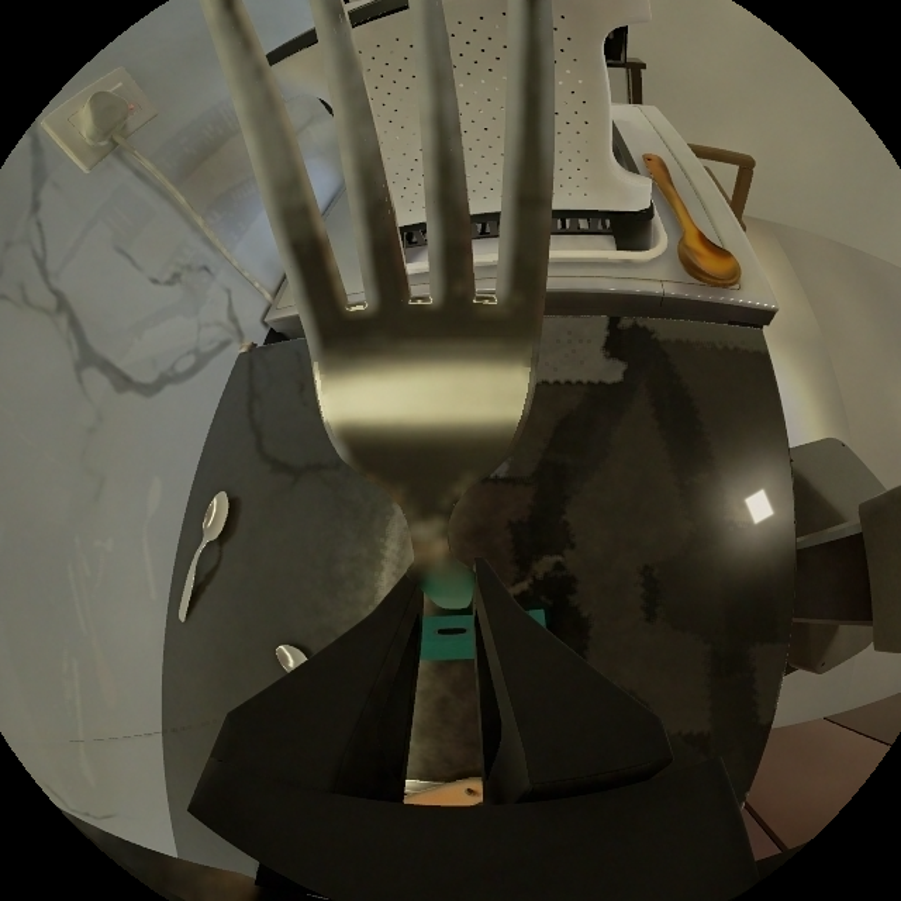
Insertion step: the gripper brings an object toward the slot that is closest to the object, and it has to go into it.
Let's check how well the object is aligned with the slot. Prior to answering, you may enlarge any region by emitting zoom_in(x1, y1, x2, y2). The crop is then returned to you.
zoom_in(380, 510, 540, 670)
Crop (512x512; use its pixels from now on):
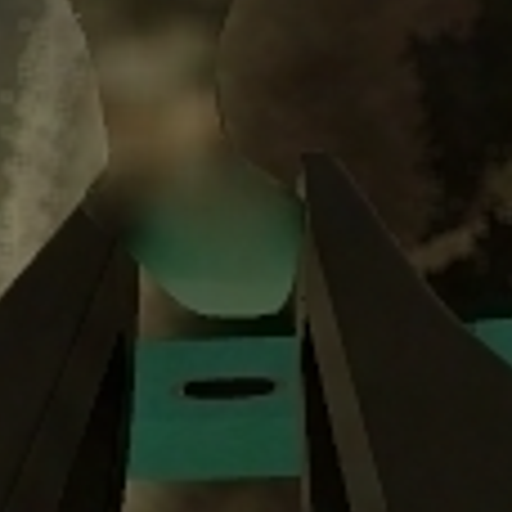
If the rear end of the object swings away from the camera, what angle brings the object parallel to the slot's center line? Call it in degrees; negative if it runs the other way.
17
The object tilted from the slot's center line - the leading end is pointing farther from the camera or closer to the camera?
Farther
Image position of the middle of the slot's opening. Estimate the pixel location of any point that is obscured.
x=227, y=388
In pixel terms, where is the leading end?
x=238, y=312
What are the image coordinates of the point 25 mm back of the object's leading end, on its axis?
x=229, y=289
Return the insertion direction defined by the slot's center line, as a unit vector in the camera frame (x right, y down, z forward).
[0.11, 0.74, 0.67]
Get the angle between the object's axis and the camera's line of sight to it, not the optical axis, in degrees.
7
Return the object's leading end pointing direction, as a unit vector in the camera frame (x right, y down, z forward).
[0.05, 0.52, 0.85]
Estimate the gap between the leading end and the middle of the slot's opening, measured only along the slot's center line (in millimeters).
32.2
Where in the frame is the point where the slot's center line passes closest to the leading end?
x=203, y=314
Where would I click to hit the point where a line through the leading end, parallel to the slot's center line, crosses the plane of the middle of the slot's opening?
x=257, y=387
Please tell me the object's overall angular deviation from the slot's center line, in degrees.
17
